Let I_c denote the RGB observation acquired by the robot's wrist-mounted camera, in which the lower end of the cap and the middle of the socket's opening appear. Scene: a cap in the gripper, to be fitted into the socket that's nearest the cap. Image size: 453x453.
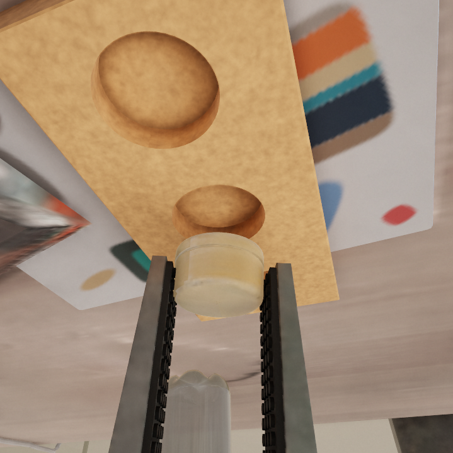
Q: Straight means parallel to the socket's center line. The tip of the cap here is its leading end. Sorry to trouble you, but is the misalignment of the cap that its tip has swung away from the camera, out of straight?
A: No

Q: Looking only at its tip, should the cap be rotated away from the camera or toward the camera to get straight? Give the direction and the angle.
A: Away from the camera, 6°

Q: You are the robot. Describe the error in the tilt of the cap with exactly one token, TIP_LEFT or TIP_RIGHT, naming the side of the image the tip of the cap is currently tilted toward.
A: TIP_RIGHT

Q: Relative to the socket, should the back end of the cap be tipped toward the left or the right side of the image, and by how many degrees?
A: Toward the right side, 3 degrees

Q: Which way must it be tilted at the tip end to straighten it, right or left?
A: left
